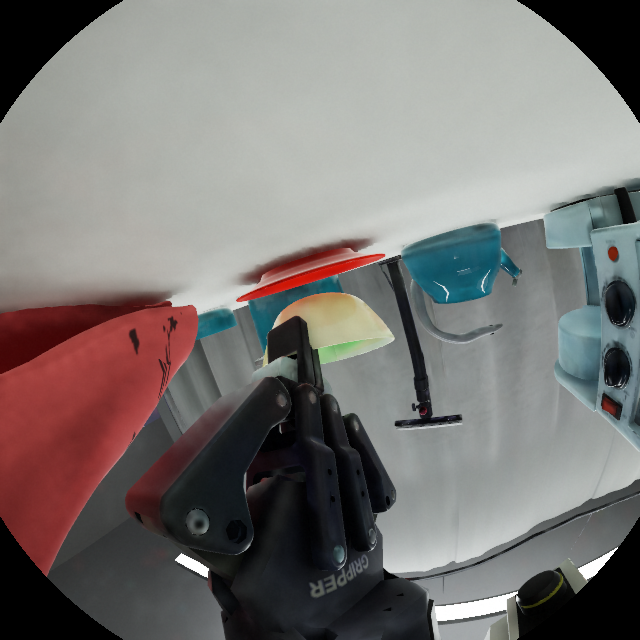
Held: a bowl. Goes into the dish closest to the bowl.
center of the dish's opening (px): x=309, y=278
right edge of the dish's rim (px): x=372, y=259
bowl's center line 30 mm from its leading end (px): x=327, y=347
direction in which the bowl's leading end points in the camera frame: [-0.21, -0.94, 0.26]
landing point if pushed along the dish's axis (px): x=309, y=278
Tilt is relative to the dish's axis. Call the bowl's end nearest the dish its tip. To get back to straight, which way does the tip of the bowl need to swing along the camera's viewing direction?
Toward the camera
